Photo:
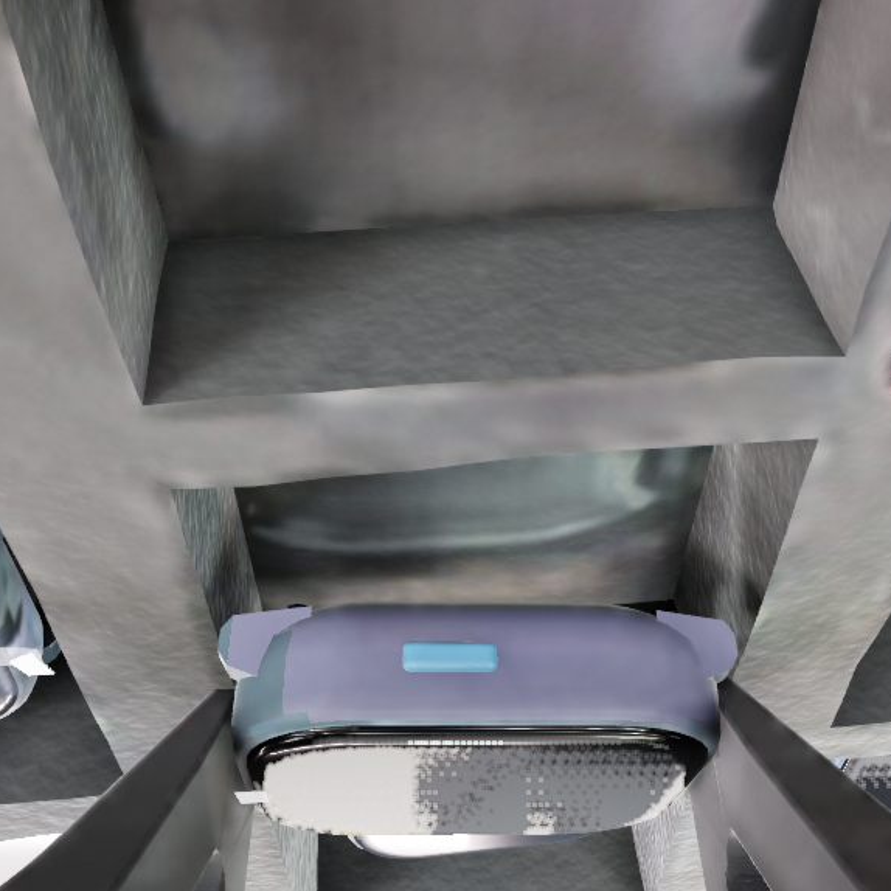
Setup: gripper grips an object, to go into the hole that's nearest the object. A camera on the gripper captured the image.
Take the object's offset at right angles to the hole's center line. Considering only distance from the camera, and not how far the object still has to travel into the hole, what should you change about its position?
Move it farther from the camera
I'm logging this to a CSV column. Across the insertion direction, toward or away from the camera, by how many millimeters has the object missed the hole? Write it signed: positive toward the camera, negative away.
1.6
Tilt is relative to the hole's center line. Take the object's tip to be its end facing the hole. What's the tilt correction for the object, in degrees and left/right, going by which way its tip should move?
4.8° left
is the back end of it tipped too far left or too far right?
left
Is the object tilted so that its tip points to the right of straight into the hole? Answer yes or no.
yes
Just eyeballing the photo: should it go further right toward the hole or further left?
It should go further right.
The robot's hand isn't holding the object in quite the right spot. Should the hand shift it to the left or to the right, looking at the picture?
It should shift it to the right.
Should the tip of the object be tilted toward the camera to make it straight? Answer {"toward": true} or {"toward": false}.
{"toward": false}
